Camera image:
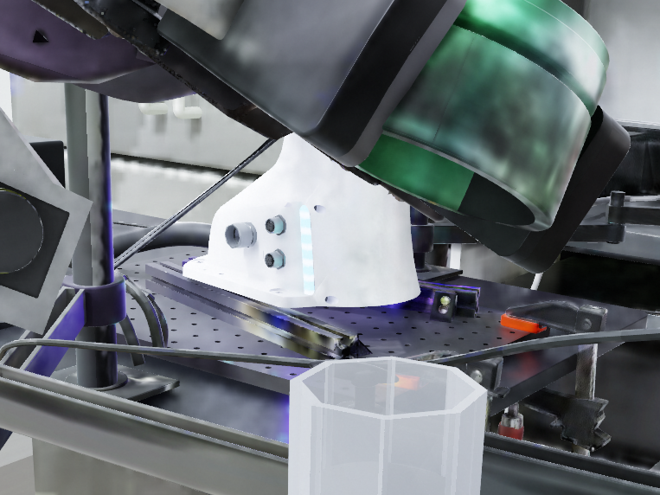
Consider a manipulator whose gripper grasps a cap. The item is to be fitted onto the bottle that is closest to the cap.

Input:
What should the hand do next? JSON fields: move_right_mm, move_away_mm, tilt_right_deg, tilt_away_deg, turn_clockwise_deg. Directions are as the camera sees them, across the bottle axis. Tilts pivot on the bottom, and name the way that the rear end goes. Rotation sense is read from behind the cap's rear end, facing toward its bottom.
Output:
{"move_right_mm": -3.5, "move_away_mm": 8.0, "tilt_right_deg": -20, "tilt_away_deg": -19, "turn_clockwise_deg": 0}

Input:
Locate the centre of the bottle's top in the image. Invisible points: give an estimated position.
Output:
[388, 384]

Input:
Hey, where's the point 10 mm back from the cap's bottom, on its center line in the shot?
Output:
[459, 97]

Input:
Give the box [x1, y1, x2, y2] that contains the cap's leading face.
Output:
[302, 116, 551, 232]

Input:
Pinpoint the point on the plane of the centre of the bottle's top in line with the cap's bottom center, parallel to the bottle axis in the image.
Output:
[415, 407]
